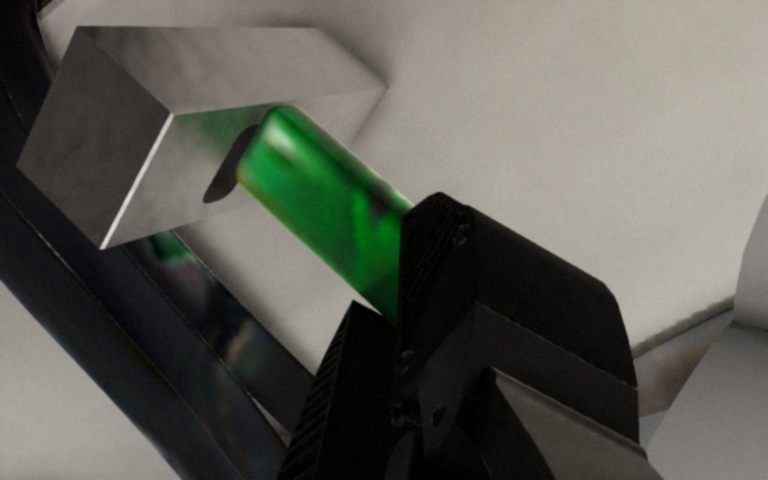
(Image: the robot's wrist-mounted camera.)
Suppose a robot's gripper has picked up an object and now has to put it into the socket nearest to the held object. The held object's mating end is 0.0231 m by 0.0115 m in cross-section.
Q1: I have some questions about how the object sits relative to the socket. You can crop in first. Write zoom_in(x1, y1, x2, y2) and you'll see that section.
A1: zoom_in(150, 0, 510, 360)
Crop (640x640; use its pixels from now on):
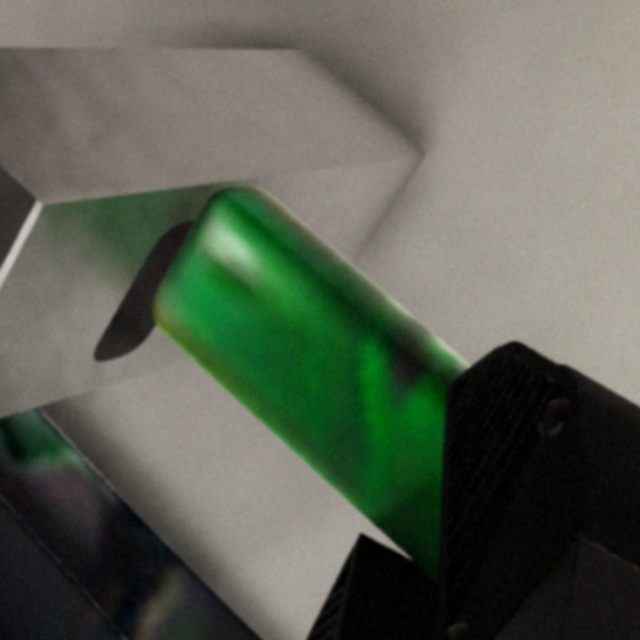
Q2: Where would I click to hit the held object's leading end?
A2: [194, 243]
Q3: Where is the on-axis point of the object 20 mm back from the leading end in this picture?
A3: [300, 340]
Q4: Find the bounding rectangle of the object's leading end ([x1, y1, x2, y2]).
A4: [144, 178, 244, 307]
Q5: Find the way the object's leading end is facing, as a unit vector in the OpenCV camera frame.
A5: [-0.72, -0.65, 0.25]
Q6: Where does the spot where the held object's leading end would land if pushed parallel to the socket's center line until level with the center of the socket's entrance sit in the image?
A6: [191, 241]
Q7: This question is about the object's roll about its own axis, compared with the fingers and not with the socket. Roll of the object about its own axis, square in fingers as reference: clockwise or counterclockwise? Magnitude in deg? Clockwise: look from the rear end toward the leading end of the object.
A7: 1 deg clockwise
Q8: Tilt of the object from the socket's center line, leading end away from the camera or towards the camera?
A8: Away
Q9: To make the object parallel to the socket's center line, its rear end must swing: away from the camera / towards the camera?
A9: Away
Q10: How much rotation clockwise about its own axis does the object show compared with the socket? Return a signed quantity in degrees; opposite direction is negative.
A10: -1
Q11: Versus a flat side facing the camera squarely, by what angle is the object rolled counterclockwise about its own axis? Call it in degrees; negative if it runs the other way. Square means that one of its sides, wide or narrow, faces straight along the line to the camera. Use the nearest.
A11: +29
